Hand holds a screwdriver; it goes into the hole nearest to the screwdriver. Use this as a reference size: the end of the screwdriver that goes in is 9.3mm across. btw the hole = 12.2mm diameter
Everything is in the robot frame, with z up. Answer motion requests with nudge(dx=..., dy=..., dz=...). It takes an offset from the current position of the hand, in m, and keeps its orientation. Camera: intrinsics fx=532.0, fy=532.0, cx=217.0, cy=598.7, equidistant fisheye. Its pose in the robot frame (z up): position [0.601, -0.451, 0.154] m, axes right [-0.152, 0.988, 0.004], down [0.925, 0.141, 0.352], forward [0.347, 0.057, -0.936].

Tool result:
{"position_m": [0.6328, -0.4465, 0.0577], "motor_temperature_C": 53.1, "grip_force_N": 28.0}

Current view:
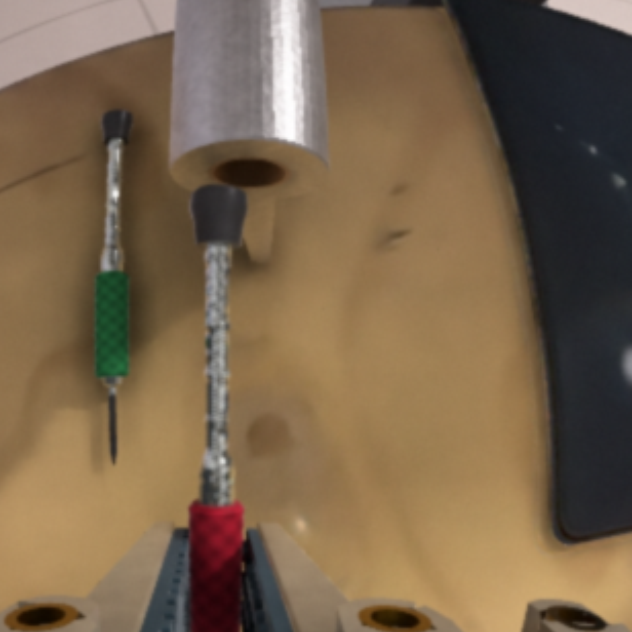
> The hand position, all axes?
[0.6328, -0.4465, 0.0577]
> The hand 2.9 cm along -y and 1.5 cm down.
nudge(dx=0.0000, dy=-0.0290, dz=-0.0150)
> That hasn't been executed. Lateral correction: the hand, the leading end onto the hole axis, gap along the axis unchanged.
nudge(dx=-0.0008, dy=0.0052, dz=-0.0041)
